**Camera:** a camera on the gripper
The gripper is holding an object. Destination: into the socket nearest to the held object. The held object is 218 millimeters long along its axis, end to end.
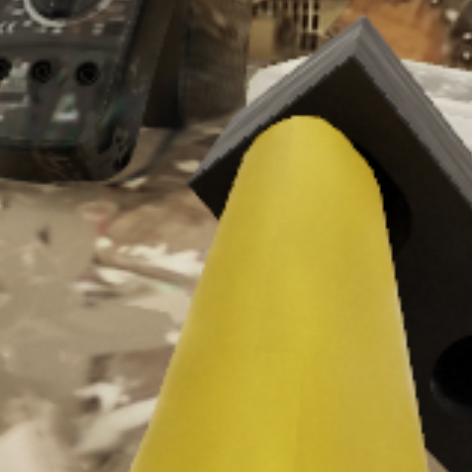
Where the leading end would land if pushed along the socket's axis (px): [313, 168]
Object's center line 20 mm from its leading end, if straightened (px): [289, 250]
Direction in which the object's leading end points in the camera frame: [-0.06, -0.38, 0.92]
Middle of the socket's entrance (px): [340, 208]
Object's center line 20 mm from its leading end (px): [305, 257]
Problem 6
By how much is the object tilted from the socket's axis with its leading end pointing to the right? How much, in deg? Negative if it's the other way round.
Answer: -4
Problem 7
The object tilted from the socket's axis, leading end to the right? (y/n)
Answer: No
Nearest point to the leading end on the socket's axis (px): [339, 217]
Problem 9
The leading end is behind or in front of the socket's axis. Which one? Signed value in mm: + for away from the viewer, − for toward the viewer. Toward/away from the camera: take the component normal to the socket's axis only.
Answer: -4
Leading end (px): [311, 176]
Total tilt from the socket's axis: 4°
